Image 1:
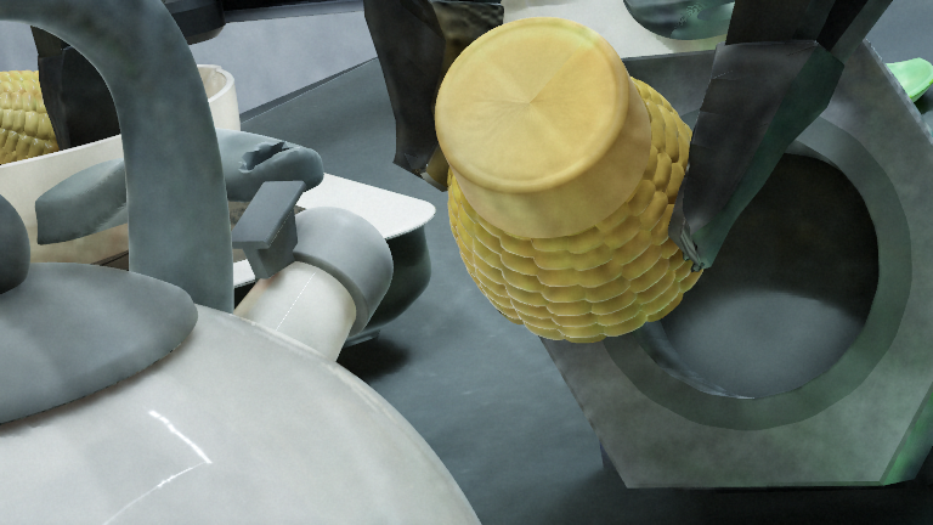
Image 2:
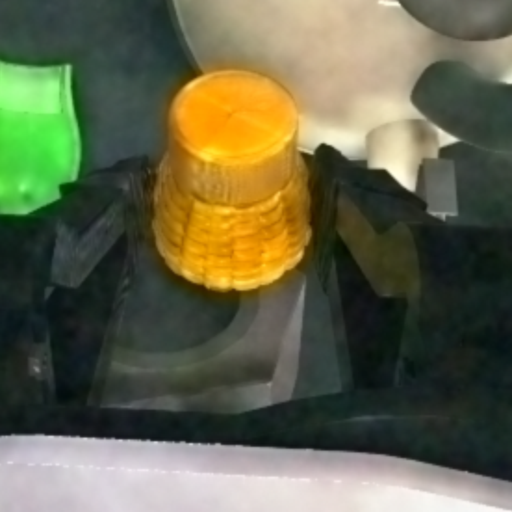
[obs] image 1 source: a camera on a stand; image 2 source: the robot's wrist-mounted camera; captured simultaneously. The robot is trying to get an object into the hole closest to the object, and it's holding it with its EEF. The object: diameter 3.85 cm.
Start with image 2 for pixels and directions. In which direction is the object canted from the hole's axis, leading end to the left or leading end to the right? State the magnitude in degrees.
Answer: 1° right

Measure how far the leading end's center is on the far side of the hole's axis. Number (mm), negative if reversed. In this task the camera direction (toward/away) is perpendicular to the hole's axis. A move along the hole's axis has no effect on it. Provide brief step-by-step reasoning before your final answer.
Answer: Image 2: leading end at (231, 226), hole at (161, 295)
Image 1: leading end at (591, 224), hole at (743, 264)
Let g be the gap along the axis, d the offset away from image 2's camera, and s the offset to the right in image 2
s ≈ 18.3 mm
In image 2 it looks 15.7 mm out along the axis: 0.75 g + 0.66 d - 0.04 s = 15.7
In image 1 it looks 2.7 mm across the axis (down is positive): 0.97 d + 0.23 s = 2.7
Solving: g = 23.3 mm, d = -1.6 mm
So: -1.6

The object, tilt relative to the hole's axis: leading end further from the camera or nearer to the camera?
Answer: Further

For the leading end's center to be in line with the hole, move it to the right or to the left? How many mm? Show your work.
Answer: Leading end at (231, 226), hole at (161, 295)
Gap along the axis ≈ 23.5 mm
Pushed straight in, it lands at (230, 297)
Its miss has a component of 69.0 px to the right
Scale that way ≈ 3.77 px/mm
Offset = 69.0 / 3.77 = 18.3 mm
So: 18.3 mm left
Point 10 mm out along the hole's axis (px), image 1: (729, 258)
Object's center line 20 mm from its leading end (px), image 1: (562, 166)
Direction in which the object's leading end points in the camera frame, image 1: [0.26, 0.39, 0.88]
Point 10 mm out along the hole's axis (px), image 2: (159, 266)
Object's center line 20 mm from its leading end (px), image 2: (231, 174)
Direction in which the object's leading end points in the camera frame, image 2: [0.07, 0.56, 0.83]
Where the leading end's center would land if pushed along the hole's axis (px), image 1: (633, 239)

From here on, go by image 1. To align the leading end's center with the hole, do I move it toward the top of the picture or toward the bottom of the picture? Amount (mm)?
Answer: 4.6 mm down
